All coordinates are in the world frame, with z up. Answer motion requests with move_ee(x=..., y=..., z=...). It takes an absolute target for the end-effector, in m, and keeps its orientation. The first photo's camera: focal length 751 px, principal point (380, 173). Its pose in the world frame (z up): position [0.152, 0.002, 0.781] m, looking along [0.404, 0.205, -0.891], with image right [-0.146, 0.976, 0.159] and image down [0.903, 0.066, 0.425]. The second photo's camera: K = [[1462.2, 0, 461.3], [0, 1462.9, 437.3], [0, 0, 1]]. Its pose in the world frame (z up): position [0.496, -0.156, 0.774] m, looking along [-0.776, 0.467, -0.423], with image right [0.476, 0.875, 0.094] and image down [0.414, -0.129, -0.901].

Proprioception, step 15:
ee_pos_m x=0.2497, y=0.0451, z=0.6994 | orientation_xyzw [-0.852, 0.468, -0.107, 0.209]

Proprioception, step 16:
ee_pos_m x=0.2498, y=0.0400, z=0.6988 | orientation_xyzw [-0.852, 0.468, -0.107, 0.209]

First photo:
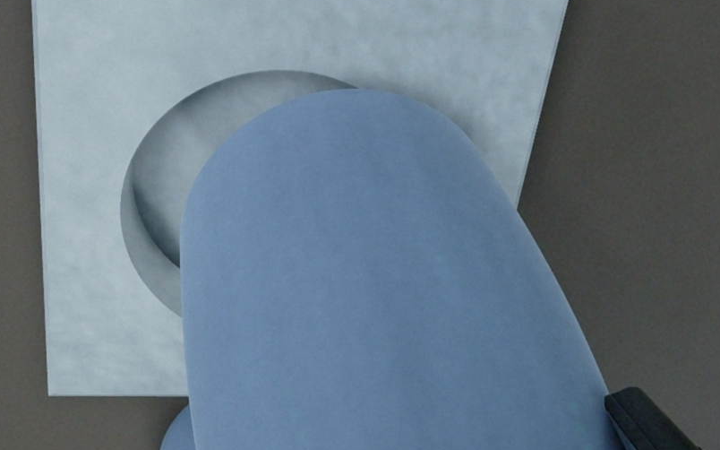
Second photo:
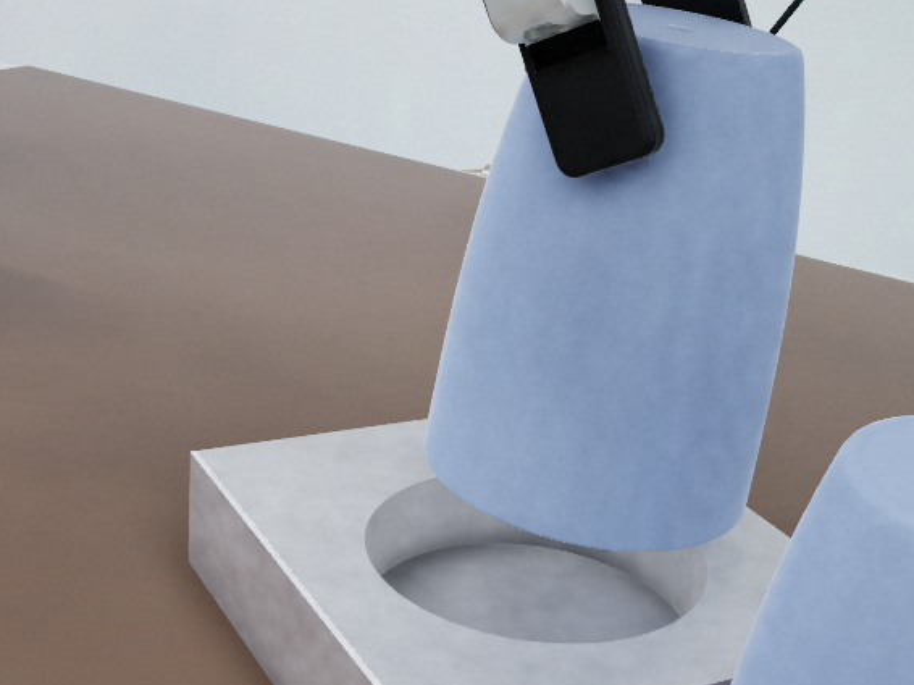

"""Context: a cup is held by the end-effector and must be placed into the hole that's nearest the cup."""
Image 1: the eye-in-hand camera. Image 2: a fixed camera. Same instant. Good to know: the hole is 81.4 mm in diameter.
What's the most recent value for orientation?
[-0.852, 0.468, -0.107, 0.209]
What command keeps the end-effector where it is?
move_ee(x=0.2498, y=0.0400, z=0.6988)
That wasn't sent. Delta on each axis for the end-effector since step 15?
x=0.0001, y=-0.0051, z=-0.0006
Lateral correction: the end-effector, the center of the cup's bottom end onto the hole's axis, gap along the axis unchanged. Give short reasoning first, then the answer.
Now at x=0.2498, y=0.0400, z=0.6988
Move by x=0.0047, y=-0.0141, z=0.0000
x: 0.2498 + 0.0047 = 0.2545
y: 0.0400 - 0.0141 = 0.0259
z: 0.6988 + 0.0000 = 0.6988
Answer: move_ee(x=0.2545, y=0.0259, z=0.6988)
